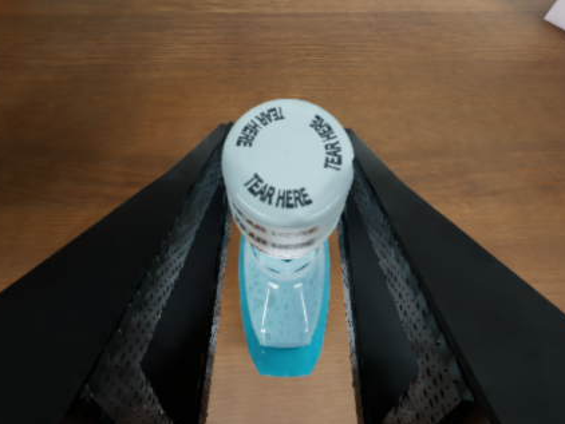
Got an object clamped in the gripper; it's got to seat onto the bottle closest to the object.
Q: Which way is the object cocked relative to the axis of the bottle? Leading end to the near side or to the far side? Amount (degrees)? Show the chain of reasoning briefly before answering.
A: Leading end at x=285, y=198
30 mm back along its center line: x=287, y=156
If it were straight, that would be at x=287, y=150
The difference has a component of 5.9 px to the near side
At about 3.87 px/mm, that's 5.9 / 3.87 = 1.5 mm
Its rear end leans asin(1.5 / 30) = 3° that way, so its leading end points to the far side
Final answer: 3 deg to the far side
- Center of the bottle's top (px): x=285, y=223
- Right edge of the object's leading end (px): x=337, y=202
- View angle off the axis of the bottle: 17 deg
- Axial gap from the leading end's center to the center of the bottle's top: 20.9 mm
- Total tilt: 3 deg
